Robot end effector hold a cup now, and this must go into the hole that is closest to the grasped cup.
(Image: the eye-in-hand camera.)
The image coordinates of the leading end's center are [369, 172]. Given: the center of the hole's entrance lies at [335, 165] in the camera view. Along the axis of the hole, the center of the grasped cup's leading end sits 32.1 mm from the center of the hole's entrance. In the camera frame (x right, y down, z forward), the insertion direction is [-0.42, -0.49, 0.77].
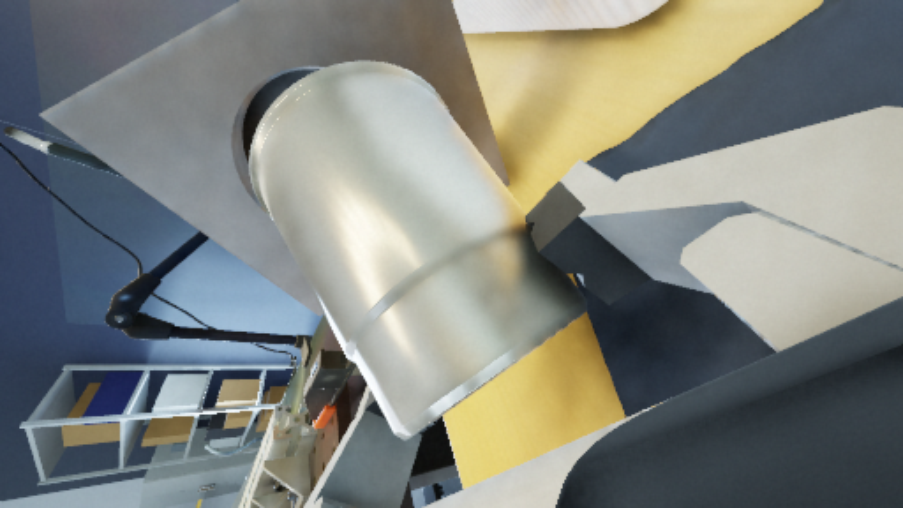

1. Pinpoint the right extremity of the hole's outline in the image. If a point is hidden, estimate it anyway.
[413, 157]
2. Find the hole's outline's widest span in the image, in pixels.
190 px
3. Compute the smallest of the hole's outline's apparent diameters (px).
164 px
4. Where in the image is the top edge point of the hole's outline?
[312, 66]
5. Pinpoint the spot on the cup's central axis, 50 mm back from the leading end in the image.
[448, 294]
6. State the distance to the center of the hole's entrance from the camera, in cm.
12.7 cm
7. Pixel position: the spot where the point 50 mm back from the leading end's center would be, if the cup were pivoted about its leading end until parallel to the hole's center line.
[418, 240]
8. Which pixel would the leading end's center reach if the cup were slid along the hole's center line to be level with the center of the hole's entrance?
[355, 153]
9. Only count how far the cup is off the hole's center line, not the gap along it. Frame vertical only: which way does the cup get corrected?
Toward the bottom
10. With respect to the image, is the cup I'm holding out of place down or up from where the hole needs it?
up
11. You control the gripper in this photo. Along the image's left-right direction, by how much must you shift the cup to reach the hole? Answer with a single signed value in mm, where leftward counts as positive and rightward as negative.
+9 mm
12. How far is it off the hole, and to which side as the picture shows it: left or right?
9 mm to the right
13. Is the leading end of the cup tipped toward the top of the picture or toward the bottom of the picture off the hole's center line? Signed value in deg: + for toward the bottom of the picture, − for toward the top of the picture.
-24
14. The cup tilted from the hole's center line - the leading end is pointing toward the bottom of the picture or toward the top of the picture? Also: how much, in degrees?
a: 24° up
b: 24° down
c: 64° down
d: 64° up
a
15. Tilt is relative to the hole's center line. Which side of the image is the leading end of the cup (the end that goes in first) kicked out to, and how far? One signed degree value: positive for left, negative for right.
10°
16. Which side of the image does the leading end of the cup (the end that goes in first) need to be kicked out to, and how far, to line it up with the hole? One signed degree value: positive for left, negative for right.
-10°
